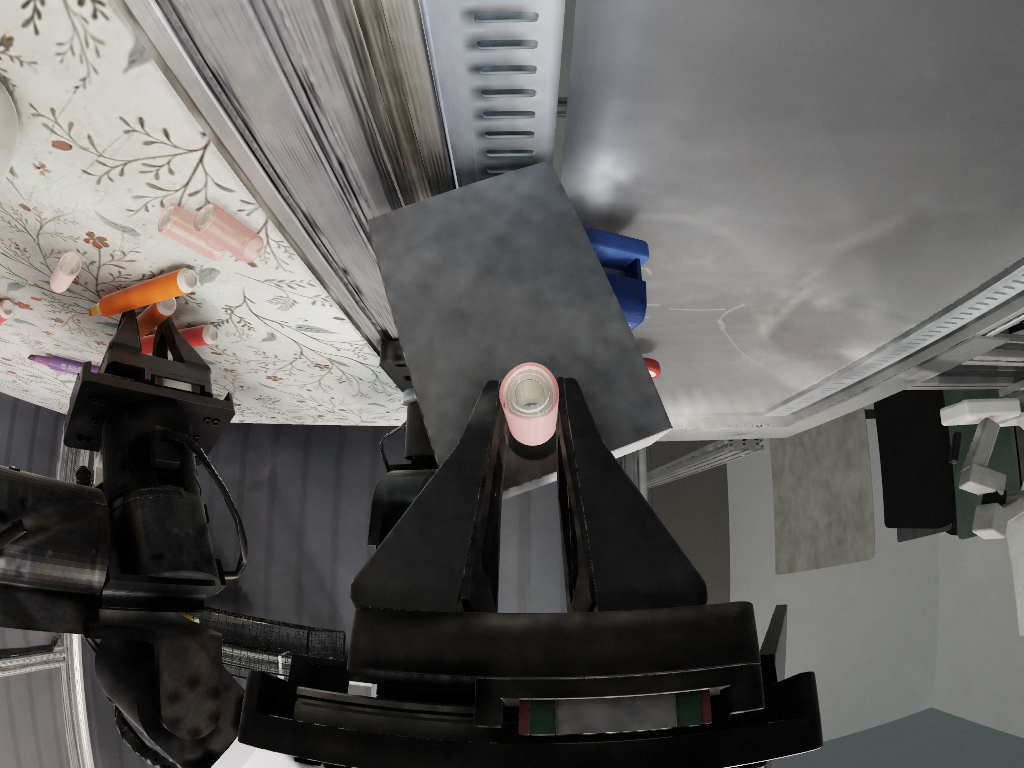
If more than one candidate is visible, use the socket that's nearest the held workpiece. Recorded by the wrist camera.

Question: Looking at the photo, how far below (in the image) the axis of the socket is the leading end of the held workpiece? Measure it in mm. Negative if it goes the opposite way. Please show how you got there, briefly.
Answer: Leading end at (532, 421), socket at (534, 430)
Gap along the axis ≈ 1.6 mm
Pushed straight in, it lands at (532, 422)
Its miss has a component of 7.9 px up in the image
Scale that way ≈ 3.16 px/mm
Offset = 7.9 / 3.16 = 2.5 mm
Final answer: -2.5
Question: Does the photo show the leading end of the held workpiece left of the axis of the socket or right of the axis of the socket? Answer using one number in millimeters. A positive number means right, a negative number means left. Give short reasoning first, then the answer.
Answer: Leading end at (532, 421), socket at (534, 430)
Gap along the axis ≈ 1.6 mm
Pushed straight in, it lands at (532, 422)
Its miss has a component of 1.2 px left
Scale that way ≈ 3.21 px/mm
Offset = 1.2 / 3.21 = 0.4 mm
Final answer: -0.4
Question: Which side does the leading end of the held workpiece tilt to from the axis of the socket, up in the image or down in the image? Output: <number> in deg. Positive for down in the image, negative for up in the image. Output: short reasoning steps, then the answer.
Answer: Leading end at (532, 421)
30 mm back along its center line: (529, 396)
If it were straight, that would be at (531, 399)
The difference has a component of 2.8 px up in the image
At about 3.83 px/mm, that's 2.8 / 3.83 = 0.7 mm
Its tail end leans asin(0.7 / 30) = 1° that way, so its leading end points down in the image
Final answer: 1
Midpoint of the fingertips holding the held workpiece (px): (530, 394)
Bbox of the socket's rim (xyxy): [504, 402, 563, 459]
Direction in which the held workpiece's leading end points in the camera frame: [0.06, 0.28, 0.96]
